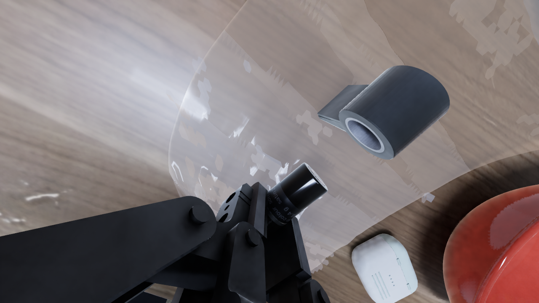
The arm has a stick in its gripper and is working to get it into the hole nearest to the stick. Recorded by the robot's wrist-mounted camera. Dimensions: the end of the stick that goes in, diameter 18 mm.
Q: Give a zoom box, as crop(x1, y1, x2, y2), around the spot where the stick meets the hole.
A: crop(240, 70, 430, 260)
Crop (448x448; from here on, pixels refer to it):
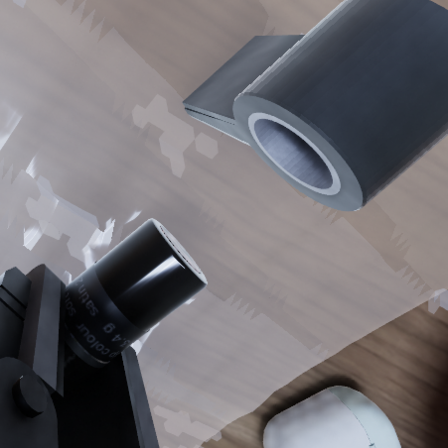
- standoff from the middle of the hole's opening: 31 mm
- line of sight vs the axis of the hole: 70°
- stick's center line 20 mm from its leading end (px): (109, 305)
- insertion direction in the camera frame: [0.74, -0.67, -0.07]
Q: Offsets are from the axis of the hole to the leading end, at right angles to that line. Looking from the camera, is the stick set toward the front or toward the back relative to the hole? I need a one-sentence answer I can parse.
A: It is set toward the front.
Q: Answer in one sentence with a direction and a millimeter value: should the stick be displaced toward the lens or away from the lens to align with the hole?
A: It should be displaced 4 mm away from the lens.
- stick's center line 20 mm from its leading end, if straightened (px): (110, 310)
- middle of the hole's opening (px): (290, 154)
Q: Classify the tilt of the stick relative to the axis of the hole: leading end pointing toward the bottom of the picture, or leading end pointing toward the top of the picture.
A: down
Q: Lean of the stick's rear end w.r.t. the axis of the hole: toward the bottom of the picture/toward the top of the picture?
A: up
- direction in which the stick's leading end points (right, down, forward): [0.73, -0.65, -0.20]
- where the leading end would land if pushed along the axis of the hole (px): (295, 149)
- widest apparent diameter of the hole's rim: 100 px
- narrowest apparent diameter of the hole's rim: 35 px
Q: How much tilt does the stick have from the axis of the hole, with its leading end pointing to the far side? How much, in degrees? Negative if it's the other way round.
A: -7
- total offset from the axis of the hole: 4 mm
